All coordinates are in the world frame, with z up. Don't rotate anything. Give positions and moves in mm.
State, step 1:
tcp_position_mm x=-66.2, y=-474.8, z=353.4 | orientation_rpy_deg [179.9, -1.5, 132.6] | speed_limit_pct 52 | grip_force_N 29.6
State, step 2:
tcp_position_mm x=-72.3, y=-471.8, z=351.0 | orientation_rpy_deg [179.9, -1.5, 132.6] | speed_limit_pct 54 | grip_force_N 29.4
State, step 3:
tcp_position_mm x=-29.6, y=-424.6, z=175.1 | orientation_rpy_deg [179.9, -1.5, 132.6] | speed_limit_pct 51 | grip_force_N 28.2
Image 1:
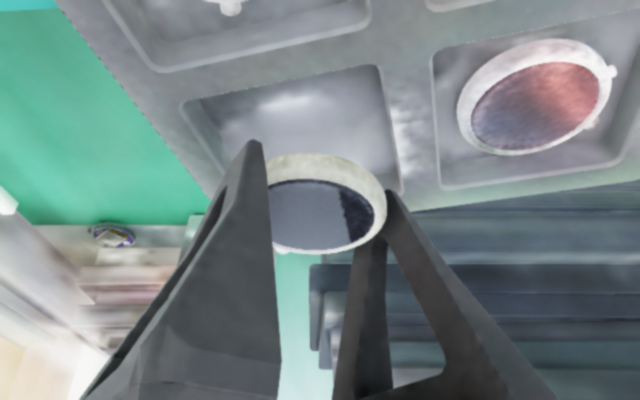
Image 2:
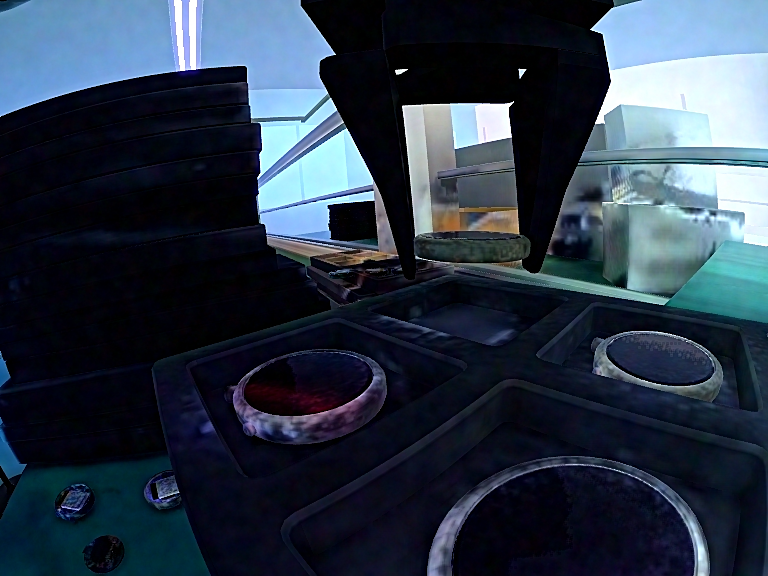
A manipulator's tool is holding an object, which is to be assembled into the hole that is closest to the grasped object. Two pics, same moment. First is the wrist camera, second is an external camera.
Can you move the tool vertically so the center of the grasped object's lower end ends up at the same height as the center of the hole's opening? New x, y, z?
x=-29.6, y=-424.6, z=154.5

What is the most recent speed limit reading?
51%

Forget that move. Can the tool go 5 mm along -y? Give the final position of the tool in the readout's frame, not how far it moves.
x=-29.6, y=-429.6, z=175.1
